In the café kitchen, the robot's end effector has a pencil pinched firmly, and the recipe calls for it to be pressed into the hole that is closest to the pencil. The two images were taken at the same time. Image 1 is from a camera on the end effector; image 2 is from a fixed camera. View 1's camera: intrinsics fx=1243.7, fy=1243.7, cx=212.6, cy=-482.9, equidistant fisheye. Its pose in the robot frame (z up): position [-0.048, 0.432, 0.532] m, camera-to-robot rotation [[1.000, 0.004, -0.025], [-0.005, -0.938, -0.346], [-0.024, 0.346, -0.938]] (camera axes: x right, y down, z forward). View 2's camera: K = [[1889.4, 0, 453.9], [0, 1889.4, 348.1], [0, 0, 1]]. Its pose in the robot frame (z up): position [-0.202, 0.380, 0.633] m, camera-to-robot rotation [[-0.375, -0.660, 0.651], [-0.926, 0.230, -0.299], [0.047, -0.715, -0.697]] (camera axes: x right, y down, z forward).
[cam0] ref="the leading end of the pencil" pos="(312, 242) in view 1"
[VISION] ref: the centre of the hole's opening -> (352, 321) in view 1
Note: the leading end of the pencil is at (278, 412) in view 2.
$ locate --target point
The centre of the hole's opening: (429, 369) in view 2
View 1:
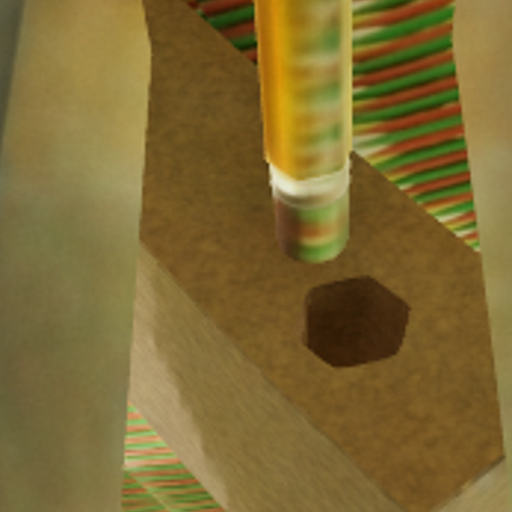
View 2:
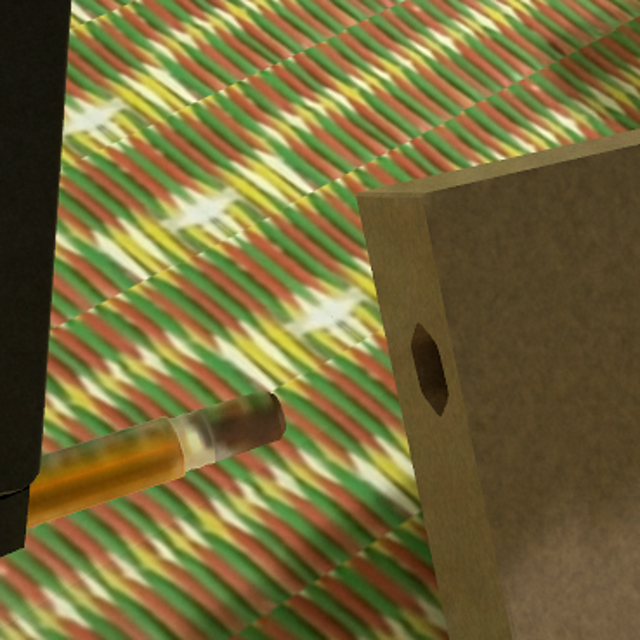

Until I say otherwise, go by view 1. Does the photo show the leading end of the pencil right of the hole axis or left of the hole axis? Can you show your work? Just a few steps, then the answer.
Leading end at (312, 242), hole at (352, 321)
Gap along the axis ≈ 23.3 mm
Pushed straight in, it lands at (304, 360)
Its miss has a component of 43.6 px left
Scale that way ≈ 9.07 px/mm
Offset = 43.6 / 9.07 = 4.8 mm
So: left

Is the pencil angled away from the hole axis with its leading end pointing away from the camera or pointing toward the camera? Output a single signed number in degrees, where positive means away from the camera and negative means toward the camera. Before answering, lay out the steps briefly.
Leading end at (312, 242)
20 mm back along its center line: (307, 106)
If it were straight, that would be at (320, 109)
The difference has a component of 2.5 px away from the camera
At about 8.26 px/mm, that's 2.5 / 8.26 = 0.3 mm
Its back end leans asin(0.3 / 20) = 1° that way, so its leading end points toward the camera
So: -1

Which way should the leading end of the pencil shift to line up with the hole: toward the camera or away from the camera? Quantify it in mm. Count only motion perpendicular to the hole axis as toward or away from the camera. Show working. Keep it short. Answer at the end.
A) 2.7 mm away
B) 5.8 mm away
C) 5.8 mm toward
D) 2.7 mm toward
View 1: leading end at (312, 242), hole at (352, 321)
View 2: leading end at (278, 412), hole at (429, 369)
Let g be the gap along the axis, d the offset away from view 1's camera, and s the offset to the right in view 1
s ≈ -4.8 mm
In view 1 it looks 7.6 mm out along the axis: 0.54 g + 0.84 d + 0.02 s = 7.6
In view 2 it looks 20.1 mm out along the axis: 0.96 g + 0.24 d + 0.17 s = 20.1
Solving: g = 23.2 mm, d = -5.8 mm
So: B

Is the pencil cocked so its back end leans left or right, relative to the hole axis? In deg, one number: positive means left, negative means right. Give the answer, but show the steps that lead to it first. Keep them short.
Leading end at (312, 242)
20 mm back along its center line: (307, 106)
If it were straight, that would be at (320, 109)
The difference has a component of 13.6 px left
At about 11.59 px/mm, that's 13.6 / 11.59 = 1.2 mm
Its back end leans asin(1.2 / 20) = 3° that way, so its leading end points right
So: 3

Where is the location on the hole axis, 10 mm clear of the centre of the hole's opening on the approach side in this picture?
(357, 273)

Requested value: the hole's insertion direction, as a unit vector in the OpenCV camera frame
[0.02, 0.94, 0.35]

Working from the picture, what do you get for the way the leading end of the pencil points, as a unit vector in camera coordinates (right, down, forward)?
[0.07, 0.94, 0.32]

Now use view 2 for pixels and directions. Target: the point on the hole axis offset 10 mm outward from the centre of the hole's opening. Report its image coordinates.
(360, 387)

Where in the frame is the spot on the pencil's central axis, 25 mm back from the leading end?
(91, 473)

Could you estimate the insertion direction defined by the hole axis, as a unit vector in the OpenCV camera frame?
[0.92, -0.24, 0.31]

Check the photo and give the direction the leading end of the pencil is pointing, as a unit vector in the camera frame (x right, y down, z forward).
[0.90, -0.29, 0.33]

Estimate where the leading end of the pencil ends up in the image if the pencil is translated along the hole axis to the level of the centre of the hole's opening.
(446, 368)
